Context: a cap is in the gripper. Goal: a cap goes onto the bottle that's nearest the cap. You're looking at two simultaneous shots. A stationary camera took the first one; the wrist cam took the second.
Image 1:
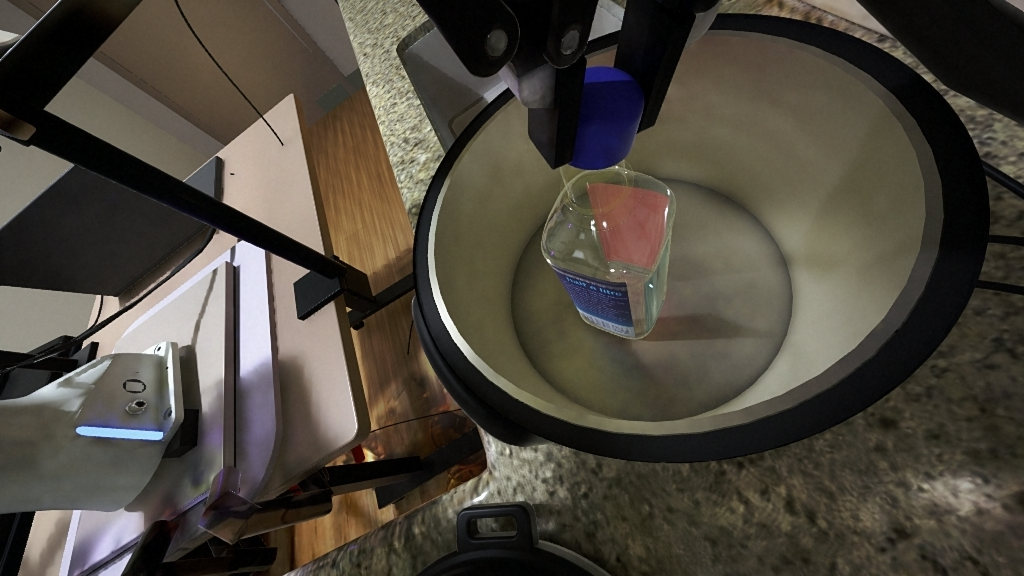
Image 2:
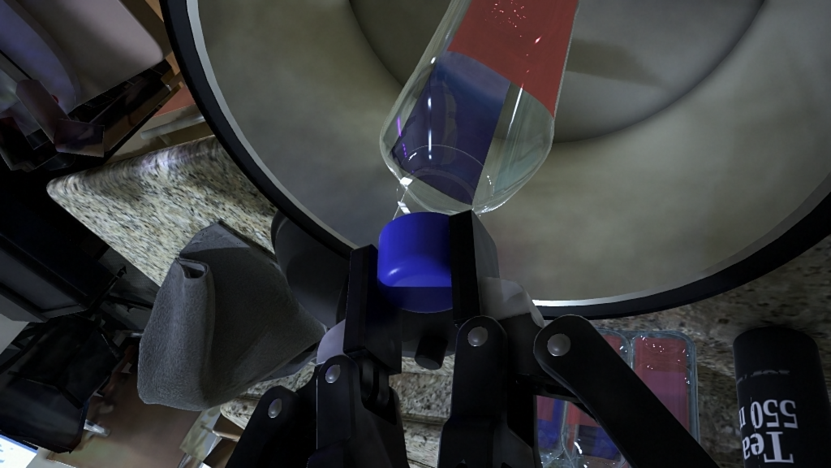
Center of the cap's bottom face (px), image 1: (591, 138)
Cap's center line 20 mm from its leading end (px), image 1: (599, 91)
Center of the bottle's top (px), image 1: (590, 160)
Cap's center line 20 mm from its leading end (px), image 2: (426, 293)
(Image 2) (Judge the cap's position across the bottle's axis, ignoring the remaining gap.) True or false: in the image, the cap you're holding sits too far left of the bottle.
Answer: False
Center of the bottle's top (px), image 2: (427, 232)
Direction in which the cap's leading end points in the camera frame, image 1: [0.09, 0.37, 0.92]
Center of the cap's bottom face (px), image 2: (426, 241)
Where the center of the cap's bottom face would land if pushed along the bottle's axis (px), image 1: (594, 152)
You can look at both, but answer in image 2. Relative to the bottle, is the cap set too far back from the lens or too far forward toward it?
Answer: Too far forward toward the lens, 4.2 mm.
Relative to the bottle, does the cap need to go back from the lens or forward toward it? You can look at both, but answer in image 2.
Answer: Back from the lens, 4.2 mm.
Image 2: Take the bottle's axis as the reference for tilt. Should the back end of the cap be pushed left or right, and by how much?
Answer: Left, 16°
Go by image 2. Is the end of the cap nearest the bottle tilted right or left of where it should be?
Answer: left
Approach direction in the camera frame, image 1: [0.36, 0.37, 0.85]
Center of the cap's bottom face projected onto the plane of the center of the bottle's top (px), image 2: (432, 225)
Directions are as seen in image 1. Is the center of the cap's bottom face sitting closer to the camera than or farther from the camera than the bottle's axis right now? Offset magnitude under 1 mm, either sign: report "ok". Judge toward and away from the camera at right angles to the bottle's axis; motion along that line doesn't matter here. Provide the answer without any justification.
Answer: Farther
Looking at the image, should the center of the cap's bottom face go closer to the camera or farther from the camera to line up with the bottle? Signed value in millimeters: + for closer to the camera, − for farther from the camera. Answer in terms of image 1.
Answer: 3.8
